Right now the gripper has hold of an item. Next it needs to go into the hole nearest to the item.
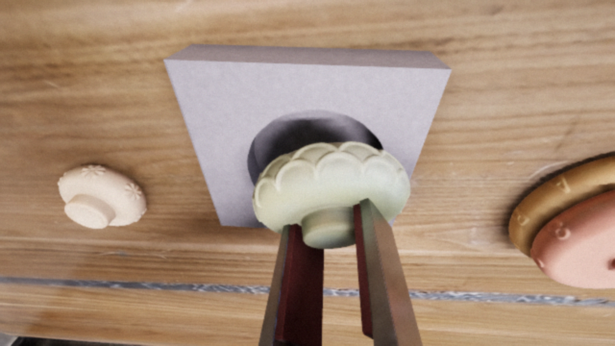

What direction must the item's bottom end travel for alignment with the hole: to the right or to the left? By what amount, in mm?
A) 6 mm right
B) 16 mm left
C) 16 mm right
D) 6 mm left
D
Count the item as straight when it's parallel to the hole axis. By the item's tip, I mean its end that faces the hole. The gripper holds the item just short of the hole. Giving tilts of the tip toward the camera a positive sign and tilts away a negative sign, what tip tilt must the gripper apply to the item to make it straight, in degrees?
-17°
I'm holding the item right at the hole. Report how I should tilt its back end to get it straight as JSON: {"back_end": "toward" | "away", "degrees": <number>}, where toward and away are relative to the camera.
{"back_end": "toward", "degrees": 17}
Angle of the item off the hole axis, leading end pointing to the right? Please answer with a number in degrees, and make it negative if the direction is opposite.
-8
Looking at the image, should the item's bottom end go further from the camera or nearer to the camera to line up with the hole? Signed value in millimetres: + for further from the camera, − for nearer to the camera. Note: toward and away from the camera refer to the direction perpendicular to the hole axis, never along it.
+2
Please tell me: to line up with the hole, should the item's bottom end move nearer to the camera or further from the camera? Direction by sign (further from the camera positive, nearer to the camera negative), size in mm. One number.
+2
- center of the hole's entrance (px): (315,173)
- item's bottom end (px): (327,183)
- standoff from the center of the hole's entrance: 9 mm
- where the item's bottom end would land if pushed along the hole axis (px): (327,171)
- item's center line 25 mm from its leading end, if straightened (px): (327,227)
